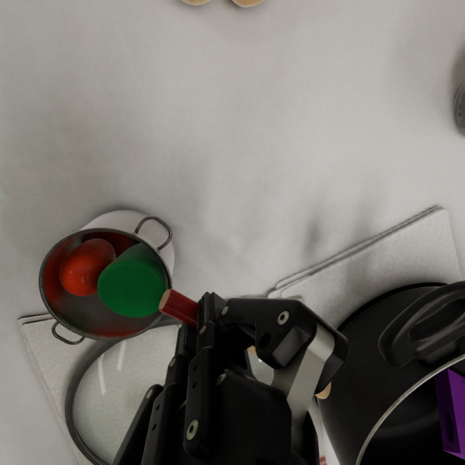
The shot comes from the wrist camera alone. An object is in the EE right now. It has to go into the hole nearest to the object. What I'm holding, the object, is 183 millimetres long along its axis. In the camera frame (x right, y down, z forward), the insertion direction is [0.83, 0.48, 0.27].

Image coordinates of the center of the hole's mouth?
(448, 425)
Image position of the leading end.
(329, 384)
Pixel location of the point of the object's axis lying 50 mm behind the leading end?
(296, 366)
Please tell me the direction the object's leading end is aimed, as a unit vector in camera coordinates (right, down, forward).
[0.71, 0.53, 0.45]
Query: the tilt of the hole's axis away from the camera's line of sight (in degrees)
30°
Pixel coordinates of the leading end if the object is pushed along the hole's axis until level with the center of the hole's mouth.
(446, 437)
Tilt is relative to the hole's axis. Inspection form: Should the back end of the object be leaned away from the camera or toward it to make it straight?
The back end should be leaned 13° away from the camera.
